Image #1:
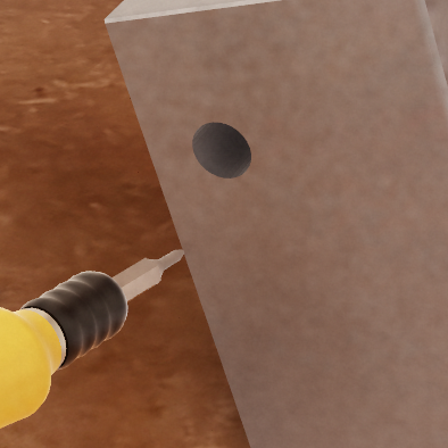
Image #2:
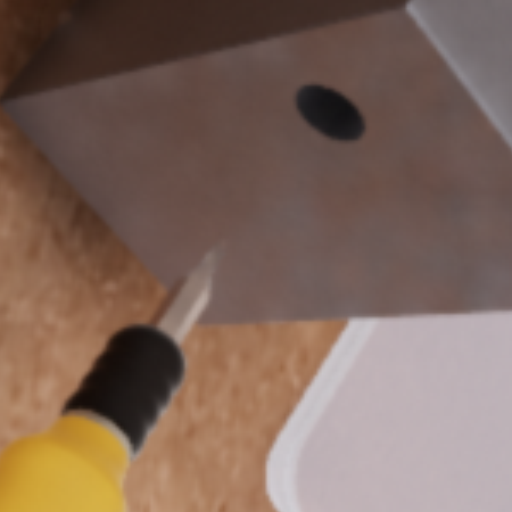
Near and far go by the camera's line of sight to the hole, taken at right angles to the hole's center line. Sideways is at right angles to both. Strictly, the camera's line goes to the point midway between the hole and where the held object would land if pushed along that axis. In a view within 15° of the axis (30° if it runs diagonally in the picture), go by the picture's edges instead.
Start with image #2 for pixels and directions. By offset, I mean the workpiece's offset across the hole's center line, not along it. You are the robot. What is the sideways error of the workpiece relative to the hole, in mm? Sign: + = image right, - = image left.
-1.9 mm
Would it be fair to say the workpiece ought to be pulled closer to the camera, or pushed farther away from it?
pulled
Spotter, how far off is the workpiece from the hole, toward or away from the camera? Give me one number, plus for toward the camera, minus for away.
-5.7 mm
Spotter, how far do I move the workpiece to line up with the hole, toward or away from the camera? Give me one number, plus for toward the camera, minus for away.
+5.7 mm
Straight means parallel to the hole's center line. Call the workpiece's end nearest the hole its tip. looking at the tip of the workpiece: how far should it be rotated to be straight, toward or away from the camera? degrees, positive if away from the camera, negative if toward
-13°
